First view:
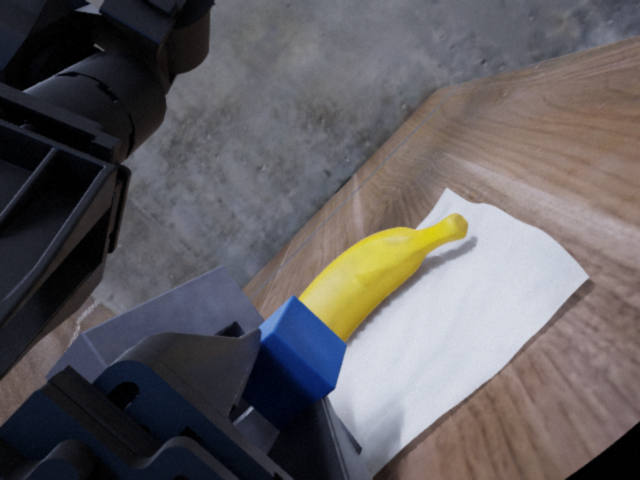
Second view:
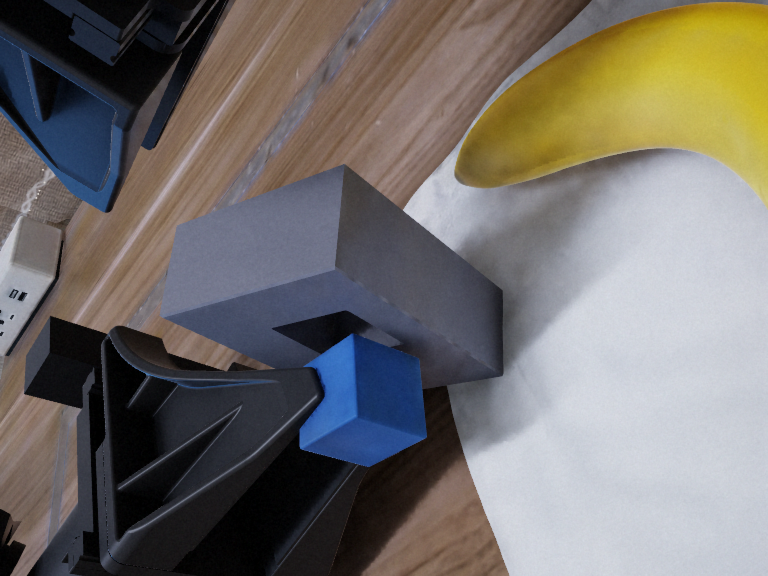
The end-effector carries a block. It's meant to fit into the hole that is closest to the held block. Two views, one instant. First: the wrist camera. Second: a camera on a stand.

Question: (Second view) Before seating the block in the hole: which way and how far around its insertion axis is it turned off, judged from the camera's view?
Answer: counterclockwise 13.9°
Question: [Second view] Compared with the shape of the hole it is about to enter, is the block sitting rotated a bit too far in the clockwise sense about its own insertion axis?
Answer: No
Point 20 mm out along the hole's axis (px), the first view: (268,342)
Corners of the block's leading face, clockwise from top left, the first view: (246,337), (299,385), (280,433), (220,379)
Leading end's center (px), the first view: (262,382)
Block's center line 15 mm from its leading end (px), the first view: (291,357)
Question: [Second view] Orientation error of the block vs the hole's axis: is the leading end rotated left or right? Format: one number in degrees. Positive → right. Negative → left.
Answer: -6.2
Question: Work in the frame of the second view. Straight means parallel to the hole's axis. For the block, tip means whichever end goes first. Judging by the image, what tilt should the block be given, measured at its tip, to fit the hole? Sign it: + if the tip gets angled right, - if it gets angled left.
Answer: 6.2°
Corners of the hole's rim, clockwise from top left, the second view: (270,328), (346,310), (404,344), (330,358)
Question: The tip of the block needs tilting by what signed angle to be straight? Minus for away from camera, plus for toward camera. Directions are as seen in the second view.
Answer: +9.4°
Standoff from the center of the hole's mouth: 0.55 cm
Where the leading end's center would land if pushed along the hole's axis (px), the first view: (253,389)
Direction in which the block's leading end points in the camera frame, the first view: [-0.67, 0.65, 0.37]
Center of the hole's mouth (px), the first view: (235,369)
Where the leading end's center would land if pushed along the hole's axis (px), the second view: (360,345)
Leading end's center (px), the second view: (359,363)
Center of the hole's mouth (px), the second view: (338,336)
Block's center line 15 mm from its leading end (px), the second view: (361,409)
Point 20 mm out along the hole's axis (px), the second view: (332,402)
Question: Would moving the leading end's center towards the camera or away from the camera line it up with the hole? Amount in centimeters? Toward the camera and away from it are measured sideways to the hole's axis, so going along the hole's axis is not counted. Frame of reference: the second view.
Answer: 0.62 cm towards
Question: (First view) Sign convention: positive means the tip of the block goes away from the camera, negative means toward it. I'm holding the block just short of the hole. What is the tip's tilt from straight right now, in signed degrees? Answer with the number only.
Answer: -10.7
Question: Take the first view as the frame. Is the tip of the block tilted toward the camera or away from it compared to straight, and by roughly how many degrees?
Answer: Toward the camera, 10.7°
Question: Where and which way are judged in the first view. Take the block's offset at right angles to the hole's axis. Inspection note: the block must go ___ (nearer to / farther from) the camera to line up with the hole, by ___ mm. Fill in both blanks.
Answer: Nearer to, 1.5 mm
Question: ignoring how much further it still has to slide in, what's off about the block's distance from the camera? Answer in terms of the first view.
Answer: it's too far
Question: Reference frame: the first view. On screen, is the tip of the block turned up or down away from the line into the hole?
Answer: down
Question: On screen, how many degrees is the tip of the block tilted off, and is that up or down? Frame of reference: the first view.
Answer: 3.4°, down
